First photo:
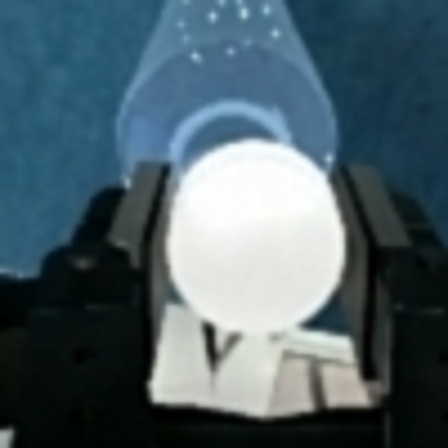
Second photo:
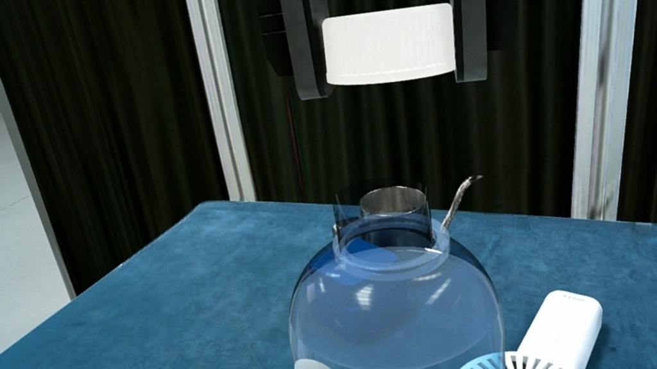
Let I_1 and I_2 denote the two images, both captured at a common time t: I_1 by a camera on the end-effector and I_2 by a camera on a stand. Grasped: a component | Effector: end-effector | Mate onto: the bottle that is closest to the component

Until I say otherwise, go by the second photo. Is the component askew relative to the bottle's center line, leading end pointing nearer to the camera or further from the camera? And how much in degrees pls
nearer, 6°
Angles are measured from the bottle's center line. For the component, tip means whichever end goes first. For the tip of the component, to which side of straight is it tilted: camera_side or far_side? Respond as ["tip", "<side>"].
["tip", "camera_side"]
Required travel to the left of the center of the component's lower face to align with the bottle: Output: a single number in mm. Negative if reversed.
4.1
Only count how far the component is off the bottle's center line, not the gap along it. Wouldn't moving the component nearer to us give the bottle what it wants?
Yes
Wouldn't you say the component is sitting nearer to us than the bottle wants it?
No
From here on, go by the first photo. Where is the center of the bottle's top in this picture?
(232, 165)
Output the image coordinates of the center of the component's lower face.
(254, 223)
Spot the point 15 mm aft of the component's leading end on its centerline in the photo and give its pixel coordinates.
(256, 251)
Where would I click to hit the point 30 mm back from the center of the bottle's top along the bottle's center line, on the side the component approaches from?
(233, 217)
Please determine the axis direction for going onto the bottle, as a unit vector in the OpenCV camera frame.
[-0.03, -0.19, 0.98]
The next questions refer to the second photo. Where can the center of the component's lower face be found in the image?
(391, 74)
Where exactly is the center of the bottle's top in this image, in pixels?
(390, 237)
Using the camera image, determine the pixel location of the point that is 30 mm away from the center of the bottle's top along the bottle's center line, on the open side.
(380, 132)
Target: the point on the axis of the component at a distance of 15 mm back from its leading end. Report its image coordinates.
(385, 10)
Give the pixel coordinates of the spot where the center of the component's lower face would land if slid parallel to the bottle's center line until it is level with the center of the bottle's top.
(404, 229)
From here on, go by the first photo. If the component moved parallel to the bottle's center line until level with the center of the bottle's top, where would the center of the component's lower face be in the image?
(247, 147)
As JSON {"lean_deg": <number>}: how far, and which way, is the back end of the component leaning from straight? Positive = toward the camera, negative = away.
{"lean_deg": 6}
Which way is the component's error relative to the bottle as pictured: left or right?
Right
